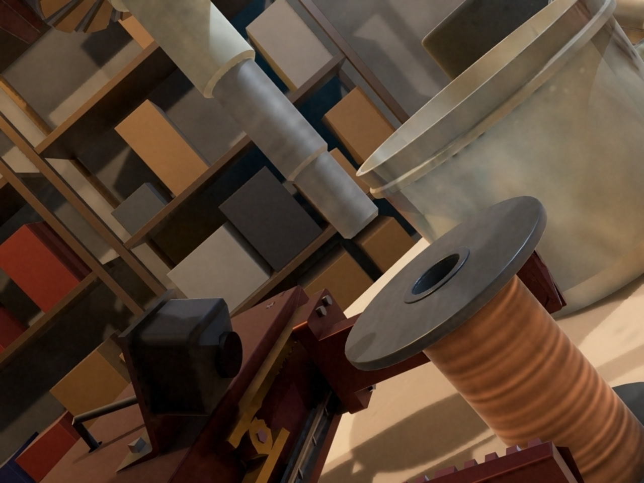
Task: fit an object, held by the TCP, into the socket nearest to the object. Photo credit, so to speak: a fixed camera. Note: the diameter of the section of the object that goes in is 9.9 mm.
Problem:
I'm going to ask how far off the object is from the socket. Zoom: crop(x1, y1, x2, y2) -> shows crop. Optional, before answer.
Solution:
crop(250, 140, 520, 410)
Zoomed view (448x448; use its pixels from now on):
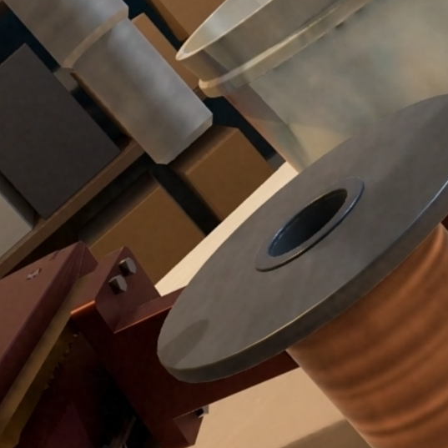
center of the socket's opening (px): (306, 222)
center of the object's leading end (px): (189, 144)
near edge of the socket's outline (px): (316, 232)
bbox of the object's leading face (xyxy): [161, 119, 217, 169]
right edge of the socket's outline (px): (345, 189)
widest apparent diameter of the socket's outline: 100 px
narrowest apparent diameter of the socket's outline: 27 px
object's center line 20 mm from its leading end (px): (90, 31)
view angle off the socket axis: 74°
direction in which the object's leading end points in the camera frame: [0.66, 0.75, -0.01]
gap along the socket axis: 19 mm
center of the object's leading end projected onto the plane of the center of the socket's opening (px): (281, 250)
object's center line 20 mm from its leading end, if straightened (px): (89, 30)

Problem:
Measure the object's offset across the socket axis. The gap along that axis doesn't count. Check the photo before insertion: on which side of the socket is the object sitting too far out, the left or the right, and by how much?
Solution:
The left, 5 mm

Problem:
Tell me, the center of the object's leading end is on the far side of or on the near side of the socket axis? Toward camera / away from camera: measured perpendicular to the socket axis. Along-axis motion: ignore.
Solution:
near side

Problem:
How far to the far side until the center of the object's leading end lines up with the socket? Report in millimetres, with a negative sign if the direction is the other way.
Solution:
3

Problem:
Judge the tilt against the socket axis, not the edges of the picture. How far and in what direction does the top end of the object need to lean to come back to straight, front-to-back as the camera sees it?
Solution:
7° toward the camera
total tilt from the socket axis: 7°
